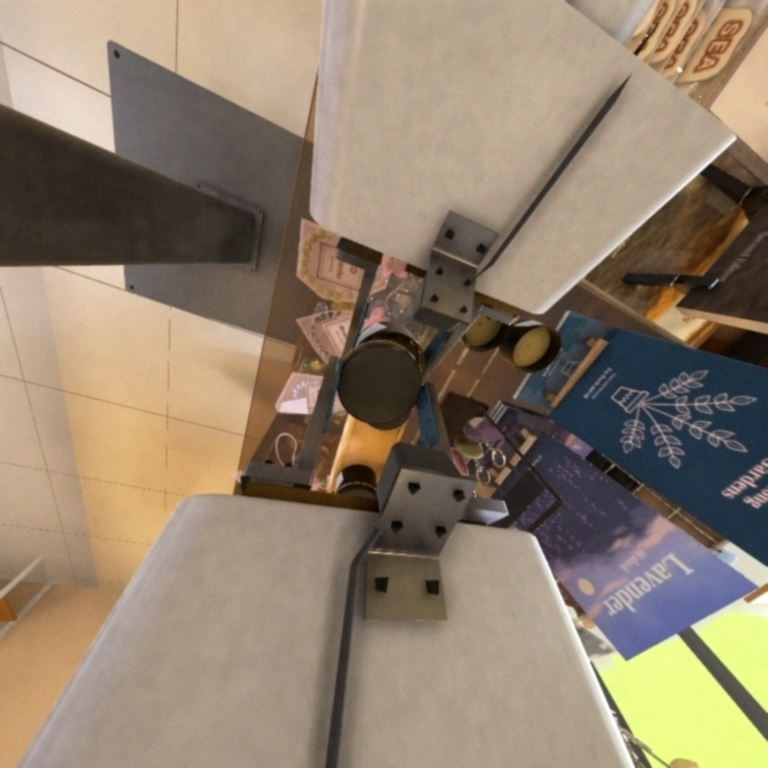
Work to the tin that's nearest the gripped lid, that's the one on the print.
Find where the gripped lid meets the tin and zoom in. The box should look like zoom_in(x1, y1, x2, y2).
zoom_in(310, 260, 480, 430)
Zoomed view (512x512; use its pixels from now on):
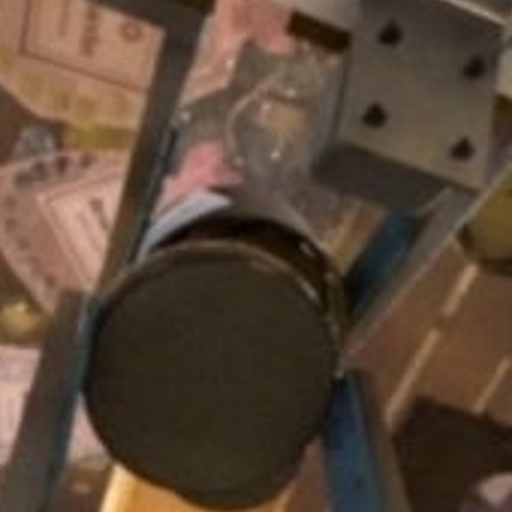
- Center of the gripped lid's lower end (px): (208, 368)
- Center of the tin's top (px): (240, 332)
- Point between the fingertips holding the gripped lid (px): (213, 358)
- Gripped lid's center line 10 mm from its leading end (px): (213, 383)
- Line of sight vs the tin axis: 24°
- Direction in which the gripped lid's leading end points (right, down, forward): [-0.15, -0.36, 0.92]
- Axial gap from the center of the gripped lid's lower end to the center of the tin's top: 15.6 mm
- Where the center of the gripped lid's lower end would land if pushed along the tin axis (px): (205, 344)

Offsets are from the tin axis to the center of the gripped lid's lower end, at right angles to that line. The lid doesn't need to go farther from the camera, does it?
No, it doesn't.

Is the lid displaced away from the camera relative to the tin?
Yes

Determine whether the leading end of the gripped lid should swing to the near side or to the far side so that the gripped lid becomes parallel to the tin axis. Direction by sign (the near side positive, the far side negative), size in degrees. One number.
5

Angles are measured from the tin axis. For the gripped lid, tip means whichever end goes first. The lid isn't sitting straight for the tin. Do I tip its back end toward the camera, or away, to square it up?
Away

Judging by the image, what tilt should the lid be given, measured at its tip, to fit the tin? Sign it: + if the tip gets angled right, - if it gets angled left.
5°

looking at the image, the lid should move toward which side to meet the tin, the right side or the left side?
the right side

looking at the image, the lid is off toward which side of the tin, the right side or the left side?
the left side
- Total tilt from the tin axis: 7°
